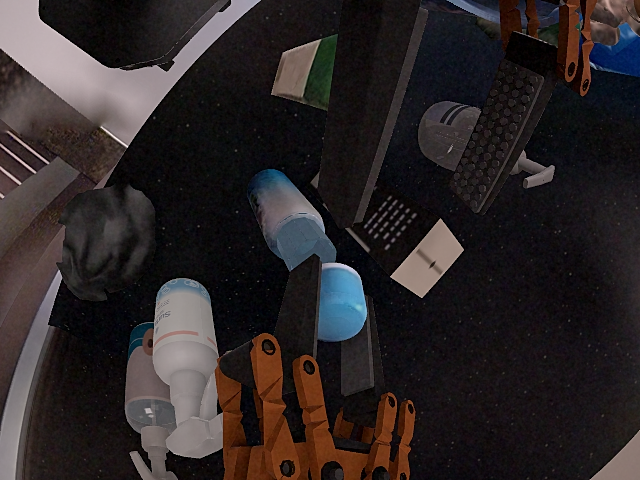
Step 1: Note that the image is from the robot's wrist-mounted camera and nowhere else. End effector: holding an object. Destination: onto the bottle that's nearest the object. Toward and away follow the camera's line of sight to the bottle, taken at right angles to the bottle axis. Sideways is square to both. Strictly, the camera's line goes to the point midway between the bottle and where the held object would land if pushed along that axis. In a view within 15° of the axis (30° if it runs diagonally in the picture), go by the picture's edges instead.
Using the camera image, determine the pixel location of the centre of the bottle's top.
(313, 260)
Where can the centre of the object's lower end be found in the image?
(330, 287)
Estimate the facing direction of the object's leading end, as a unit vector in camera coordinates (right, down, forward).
[-0.02, -0.55, 0.83]
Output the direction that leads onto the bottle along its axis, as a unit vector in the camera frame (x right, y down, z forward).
[-0.37, -0.50, 0.79]
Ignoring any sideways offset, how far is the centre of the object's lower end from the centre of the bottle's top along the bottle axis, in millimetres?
15.3 mm
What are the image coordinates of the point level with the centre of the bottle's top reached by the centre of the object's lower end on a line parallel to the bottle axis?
(321, 272)
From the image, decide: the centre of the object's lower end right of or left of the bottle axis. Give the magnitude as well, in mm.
0.3 mm right
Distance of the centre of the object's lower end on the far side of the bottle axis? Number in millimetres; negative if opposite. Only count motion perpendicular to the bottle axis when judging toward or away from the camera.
13.1
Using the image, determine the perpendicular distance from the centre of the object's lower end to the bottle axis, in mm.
13.1
